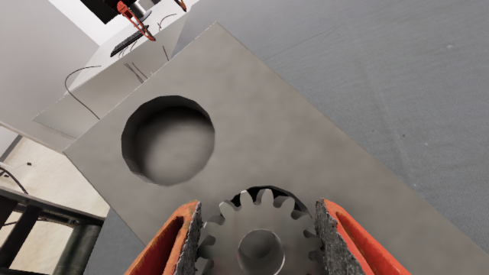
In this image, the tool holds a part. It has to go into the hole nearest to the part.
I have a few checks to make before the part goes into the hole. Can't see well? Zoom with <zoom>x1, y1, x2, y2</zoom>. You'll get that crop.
<zoom>170, 45, 400, 275</zoom>
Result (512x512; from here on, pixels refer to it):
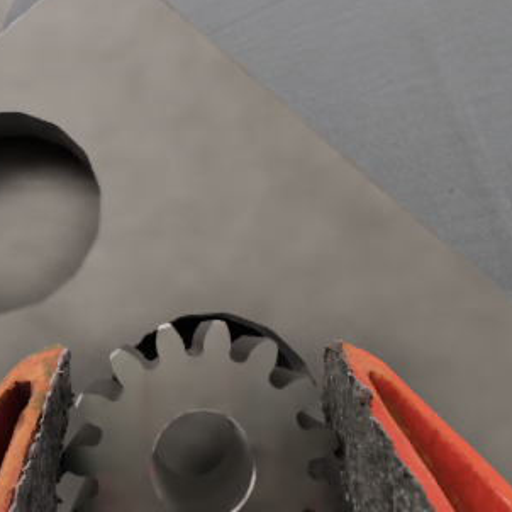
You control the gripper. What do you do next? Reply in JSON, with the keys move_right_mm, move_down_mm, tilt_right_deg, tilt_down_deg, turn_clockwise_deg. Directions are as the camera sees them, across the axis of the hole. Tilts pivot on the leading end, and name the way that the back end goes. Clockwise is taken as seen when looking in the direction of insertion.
{"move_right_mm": 5.1, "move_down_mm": 0.2, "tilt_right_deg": 0, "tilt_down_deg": -1, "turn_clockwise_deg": 0}
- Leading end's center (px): x=191, y=433
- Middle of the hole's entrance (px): x=213, y=428
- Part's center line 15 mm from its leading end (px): x=197, y=450
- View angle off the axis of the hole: 10 degrees
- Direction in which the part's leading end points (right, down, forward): [-0.02, 0.22, 0.98]
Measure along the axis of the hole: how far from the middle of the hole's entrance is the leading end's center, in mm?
Unclear from nearly end-on: about 0 to 10 mm. A side view would help.
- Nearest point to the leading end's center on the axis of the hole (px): x=217, y=434
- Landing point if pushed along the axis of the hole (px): x=189, y=427
